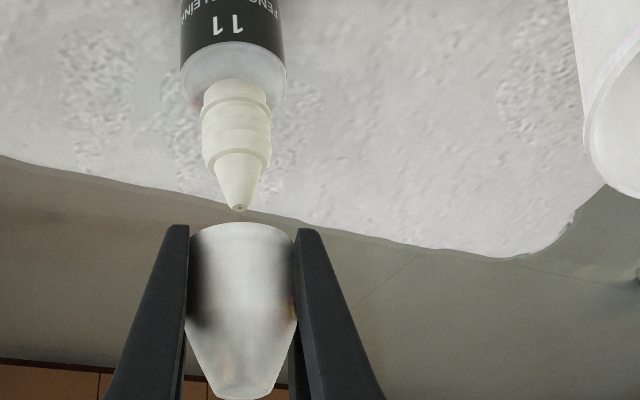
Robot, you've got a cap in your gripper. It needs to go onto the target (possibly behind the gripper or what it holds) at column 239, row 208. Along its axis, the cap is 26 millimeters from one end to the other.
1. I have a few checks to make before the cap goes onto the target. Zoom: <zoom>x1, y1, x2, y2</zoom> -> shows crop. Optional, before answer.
<zoom>130, 120, 410, 400</zoom>
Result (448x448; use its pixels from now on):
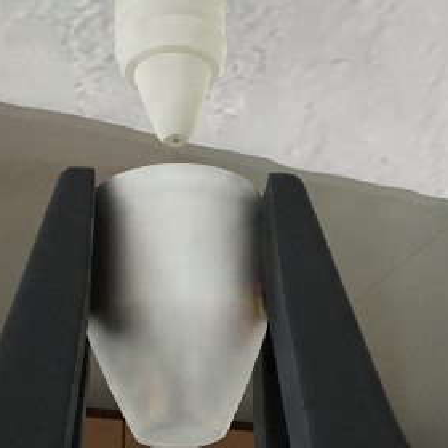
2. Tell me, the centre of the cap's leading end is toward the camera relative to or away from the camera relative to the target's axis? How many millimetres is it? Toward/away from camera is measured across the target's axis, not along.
toward, 2 mm
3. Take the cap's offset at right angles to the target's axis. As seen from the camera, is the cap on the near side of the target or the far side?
near
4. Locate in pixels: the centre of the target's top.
[175, 140]
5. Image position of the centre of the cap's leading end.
[174, 205]
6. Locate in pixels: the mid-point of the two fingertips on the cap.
[179, 192]
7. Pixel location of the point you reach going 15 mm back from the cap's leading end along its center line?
[178, 335]
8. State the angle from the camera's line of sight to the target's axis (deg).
58 deg
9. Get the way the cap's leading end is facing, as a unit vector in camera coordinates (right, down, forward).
[-0.08, -0.85, 0.52]
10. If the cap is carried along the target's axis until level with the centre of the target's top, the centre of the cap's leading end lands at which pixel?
[173, 130]
